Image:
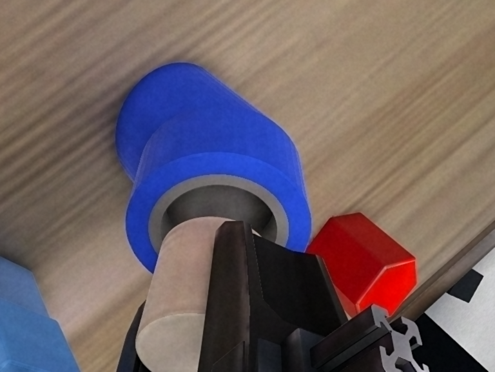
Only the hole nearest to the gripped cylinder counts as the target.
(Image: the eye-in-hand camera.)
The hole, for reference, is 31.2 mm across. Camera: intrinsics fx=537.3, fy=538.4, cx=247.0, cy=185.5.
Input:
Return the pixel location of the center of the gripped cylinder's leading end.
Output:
(216, 256)

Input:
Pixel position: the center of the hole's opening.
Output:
(218, 232)

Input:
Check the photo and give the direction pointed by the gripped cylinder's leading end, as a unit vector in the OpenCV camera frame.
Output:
[0.07, -0.63, 0.78]

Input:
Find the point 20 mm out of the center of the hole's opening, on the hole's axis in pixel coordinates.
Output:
(216, 287)

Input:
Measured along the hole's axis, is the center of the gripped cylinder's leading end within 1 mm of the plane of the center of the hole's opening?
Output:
No

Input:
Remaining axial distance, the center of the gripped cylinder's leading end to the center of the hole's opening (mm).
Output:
7 mm

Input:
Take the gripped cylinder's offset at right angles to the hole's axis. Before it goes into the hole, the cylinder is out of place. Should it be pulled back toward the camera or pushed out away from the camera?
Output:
Pulled back

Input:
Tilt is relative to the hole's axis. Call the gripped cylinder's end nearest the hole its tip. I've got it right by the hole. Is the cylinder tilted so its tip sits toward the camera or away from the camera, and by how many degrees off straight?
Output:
Tip toward the camera, 4°

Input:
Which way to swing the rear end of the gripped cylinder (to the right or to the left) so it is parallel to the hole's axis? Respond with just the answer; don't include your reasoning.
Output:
Right

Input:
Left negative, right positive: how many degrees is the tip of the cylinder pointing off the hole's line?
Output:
5°
